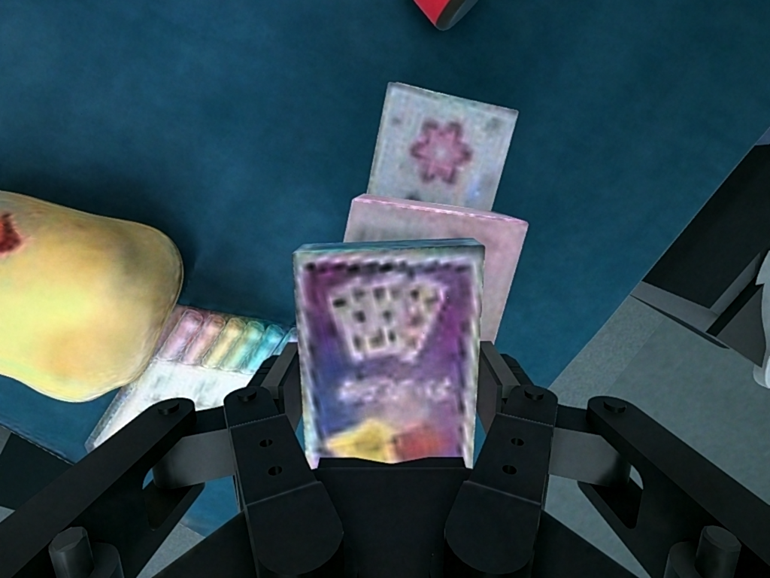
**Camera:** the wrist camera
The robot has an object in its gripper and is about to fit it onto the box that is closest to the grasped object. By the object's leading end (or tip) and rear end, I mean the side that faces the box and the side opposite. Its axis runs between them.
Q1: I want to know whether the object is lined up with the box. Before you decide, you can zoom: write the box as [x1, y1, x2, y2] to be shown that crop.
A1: [150, 98, 630, 578]
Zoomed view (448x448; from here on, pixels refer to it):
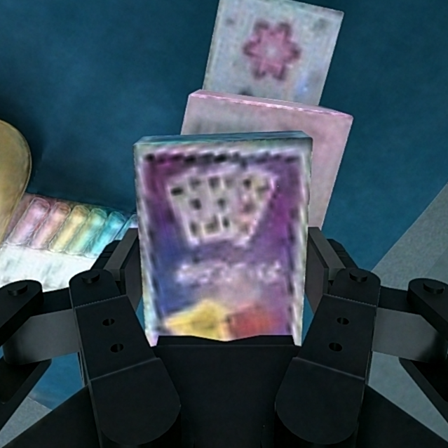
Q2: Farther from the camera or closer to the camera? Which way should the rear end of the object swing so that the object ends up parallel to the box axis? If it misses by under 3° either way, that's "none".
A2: none
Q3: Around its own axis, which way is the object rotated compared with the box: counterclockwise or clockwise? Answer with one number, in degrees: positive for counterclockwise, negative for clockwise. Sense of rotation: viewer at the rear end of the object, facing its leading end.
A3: 11
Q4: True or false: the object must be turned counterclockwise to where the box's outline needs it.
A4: False
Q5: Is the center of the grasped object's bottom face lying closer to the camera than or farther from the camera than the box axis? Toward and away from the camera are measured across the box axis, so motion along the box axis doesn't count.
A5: farther
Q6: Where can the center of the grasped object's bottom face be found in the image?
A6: (222, 244)
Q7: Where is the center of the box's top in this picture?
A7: (241, 219)
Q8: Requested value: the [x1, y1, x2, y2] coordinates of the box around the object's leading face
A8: [141, 131, 303, 342]
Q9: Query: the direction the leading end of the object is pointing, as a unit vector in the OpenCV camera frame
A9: [0.00, -0.25, 0.97]
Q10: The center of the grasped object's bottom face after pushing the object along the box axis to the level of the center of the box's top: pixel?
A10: (222, 241)
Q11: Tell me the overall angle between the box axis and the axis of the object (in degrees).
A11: 1°
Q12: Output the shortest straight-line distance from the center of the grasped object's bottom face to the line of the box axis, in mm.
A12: 12.6 mm
